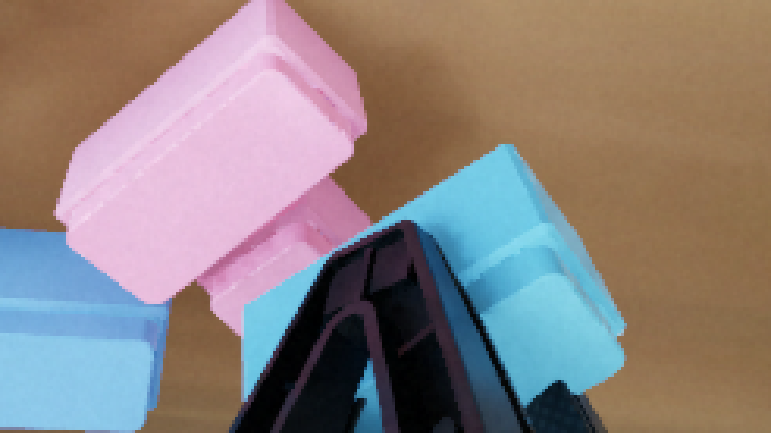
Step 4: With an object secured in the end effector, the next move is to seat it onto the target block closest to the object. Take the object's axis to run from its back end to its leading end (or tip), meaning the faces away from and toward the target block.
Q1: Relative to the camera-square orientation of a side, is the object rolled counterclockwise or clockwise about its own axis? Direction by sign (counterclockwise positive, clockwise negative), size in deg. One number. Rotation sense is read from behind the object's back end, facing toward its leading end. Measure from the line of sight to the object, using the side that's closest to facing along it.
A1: 21
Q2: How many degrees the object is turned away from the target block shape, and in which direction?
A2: 7° clockwise
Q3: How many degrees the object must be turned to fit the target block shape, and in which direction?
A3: 7° counterclockwise
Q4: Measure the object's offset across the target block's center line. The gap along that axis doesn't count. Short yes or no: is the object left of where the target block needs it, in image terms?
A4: No
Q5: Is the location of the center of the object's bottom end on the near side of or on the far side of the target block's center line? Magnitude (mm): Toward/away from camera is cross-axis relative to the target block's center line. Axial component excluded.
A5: 8.9 mm to the far side
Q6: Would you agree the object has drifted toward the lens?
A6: No
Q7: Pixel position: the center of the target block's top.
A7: (210, 194)
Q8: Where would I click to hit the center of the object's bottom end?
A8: (413, 274)
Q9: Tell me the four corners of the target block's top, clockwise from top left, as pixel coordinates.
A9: (56, 239), (271, 62), (363, 150), (154, 313)
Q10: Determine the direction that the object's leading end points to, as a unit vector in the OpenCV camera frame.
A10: [-0.14, -0.41, 0.90]
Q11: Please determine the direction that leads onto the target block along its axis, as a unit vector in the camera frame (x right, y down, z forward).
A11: [-0.13, -0.39, 0.91]
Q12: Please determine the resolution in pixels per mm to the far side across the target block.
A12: 6.4
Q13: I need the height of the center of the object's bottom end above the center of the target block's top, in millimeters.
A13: 9.5
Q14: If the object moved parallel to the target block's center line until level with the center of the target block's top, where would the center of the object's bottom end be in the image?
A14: (402, 227)
